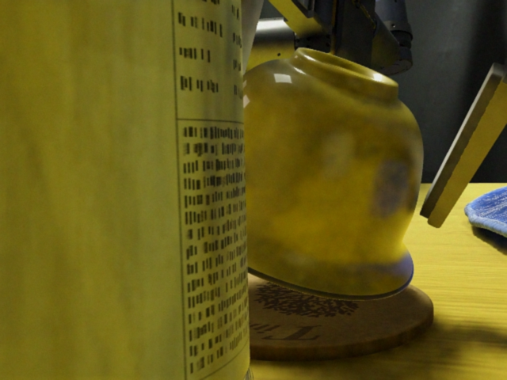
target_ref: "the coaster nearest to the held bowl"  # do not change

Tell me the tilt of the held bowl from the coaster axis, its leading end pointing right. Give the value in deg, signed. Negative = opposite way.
-21

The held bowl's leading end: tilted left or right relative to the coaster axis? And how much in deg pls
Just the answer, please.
21 degrees left

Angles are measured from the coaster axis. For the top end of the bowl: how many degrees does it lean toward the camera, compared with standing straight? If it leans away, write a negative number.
+17°

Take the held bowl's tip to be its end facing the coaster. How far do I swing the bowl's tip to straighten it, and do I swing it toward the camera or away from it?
17°, toward the camera

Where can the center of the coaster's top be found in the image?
(292, 295)

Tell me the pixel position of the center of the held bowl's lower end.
(288, 219)

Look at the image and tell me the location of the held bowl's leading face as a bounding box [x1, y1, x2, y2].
[160, 161, 411, 302]

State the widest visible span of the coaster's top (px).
277

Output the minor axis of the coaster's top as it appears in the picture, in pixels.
80

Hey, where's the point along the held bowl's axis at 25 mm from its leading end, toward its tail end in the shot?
(313, 155)

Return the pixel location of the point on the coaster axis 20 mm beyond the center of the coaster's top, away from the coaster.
(291, 240)

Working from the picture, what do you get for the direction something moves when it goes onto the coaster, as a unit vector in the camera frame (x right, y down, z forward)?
[0.02, 1.00, 0.08]

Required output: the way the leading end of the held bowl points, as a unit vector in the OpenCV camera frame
[-0.31, 0.87, 0.37]
